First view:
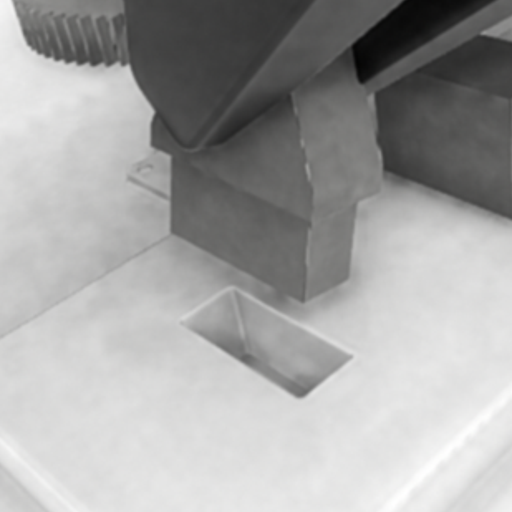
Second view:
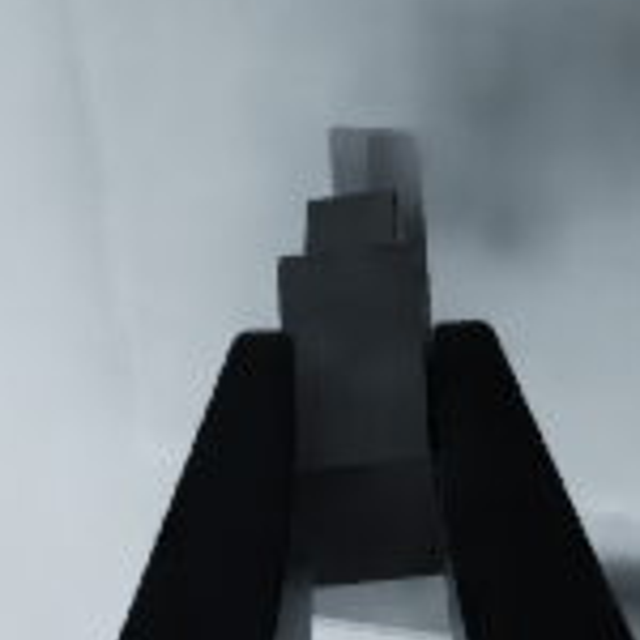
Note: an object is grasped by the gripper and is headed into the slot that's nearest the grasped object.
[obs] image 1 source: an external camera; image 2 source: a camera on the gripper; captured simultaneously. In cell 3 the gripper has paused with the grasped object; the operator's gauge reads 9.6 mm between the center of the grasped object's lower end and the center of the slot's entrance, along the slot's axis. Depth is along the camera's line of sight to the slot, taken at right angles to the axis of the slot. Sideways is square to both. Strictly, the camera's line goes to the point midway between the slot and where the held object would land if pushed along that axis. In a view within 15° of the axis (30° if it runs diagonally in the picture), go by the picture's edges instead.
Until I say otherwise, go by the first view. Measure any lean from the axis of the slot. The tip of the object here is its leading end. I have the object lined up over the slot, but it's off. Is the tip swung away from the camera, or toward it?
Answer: Toward the camera.
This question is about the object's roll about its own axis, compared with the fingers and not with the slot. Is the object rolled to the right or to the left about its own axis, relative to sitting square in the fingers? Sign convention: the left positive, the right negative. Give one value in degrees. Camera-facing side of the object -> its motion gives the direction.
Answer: -5.7
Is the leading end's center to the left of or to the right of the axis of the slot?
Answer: Right
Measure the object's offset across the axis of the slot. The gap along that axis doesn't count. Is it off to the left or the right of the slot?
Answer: right
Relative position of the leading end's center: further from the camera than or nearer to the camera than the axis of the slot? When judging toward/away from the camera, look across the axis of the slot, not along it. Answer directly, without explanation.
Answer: Further
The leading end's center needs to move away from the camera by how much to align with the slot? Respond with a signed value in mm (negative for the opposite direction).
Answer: -1.1
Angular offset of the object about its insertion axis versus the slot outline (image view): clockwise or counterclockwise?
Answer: counterclockwise
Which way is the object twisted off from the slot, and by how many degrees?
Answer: Counterclockwise, 4.7°
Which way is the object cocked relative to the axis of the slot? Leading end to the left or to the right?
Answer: Left
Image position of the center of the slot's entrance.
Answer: (262, 337)
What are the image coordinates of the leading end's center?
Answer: (256, 254)
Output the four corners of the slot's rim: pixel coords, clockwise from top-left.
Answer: (177, 320), (231, 284), (354, 354), (300, 399)
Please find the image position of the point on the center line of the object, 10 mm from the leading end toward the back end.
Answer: (262, 163)
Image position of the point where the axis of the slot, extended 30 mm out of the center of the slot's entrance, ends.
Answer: (202, 78)
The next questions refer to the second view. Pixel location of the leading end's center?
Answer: (370, 296)
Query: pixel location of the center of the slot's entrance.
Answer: (381, 235)
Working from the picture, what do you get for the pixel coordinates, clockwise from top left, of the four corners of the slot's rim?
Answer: (327, 125), (418, 130), (433, 342), (345, 334)
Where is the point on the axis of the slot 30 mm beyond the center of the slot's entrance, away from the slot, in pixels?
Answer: (271, 451)
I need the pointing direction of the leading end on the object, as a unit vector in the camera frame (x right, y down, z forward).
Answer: [0.05, -0.43, 0.90]
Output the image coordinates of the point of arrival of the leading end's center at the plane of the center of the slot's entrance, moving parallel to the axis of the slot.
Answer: (400, 235)
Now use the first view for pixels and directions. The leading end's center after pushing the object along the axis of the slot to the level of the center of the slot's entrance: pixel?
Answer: (273, 328)
